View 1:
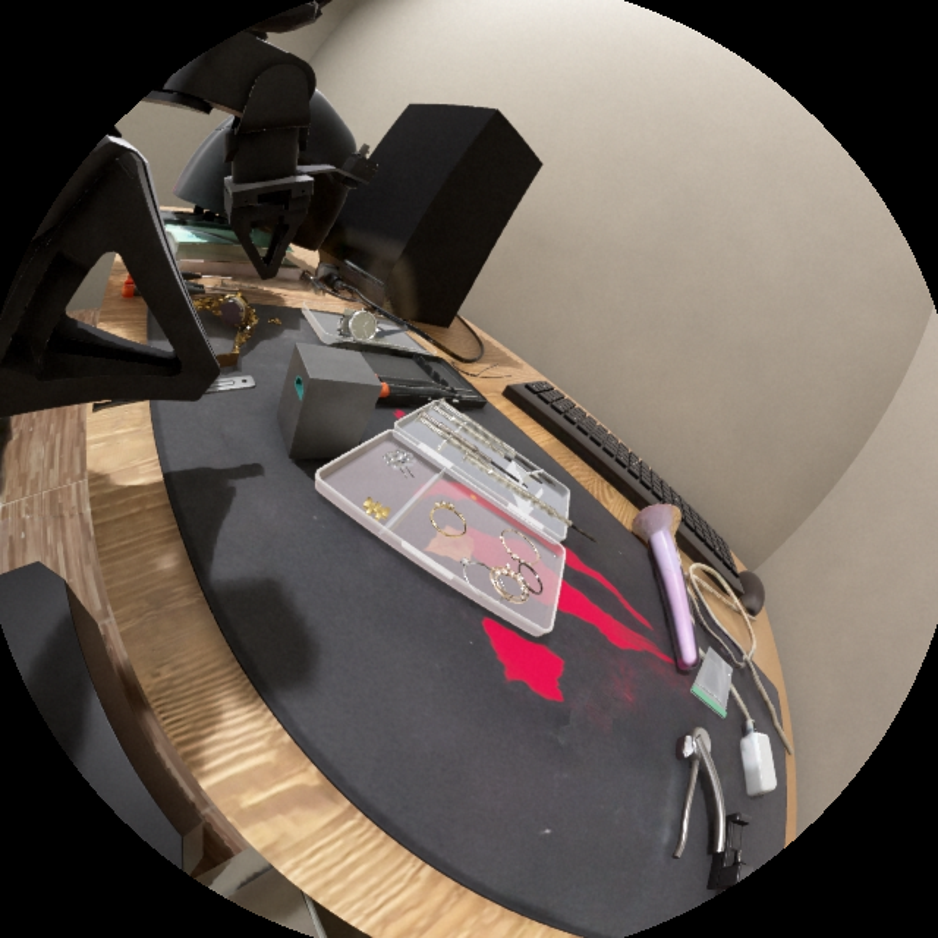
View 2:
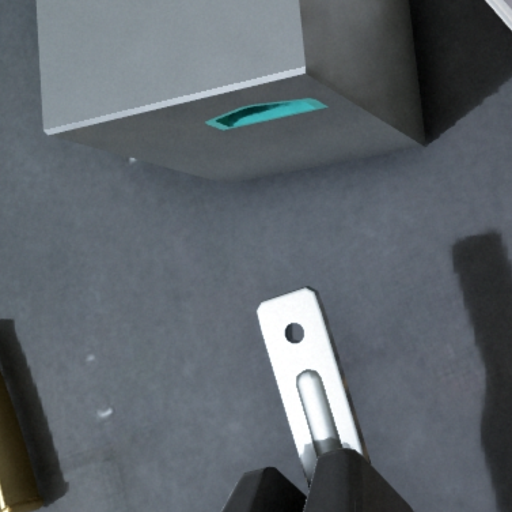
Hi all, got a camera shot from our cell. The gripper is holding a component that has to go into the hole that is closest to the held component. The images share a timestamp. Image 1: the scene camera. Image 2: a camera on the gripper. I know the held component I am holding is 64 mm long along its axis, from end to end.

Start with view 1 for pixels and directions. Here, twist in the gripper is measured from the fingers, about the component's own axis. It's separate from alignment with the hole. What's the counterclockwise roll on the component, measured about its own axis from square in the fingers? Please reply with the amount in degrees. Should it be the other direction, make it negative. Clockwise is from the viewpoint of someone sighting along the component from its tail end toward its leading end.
-5.1
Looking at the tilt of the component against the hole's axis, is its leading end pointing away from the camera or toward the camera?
away
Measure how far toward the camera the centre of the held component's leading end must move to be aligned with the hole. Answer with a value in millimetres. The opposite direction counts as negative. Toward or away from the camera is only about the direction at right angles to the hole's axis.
-2
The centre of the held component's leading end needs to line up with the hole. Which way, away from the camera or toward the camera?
away
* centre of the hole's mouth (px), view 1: [299, 385]
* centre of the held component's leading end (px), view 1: [254, 381]
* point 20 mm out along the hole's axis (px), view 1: [252, 382]
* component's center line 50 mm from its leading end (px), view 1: [128, 400]
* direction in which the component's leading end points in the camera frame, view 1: [0.60, -0.21, 0.77]
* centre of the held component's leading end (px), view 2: [284, 293]
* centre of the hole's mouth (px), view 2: [260, 112]
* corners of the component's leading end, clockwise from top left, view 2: [252, 303], [313, 283], [316, 283], [257, 303]
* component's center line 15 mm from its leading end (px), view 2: [327, 436]
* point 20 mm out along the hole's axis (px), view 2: [277, 296]
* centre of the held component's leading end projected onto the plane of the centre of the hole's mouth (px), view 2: [267, 107]
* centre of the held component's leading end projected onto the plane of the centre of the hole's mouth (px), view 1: [300, 384]
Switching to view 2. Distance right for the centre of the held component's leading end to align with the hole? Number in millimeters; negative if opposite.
-1
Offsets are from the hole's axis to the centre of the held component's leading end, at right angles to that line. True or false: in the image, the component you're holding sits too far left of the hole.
False
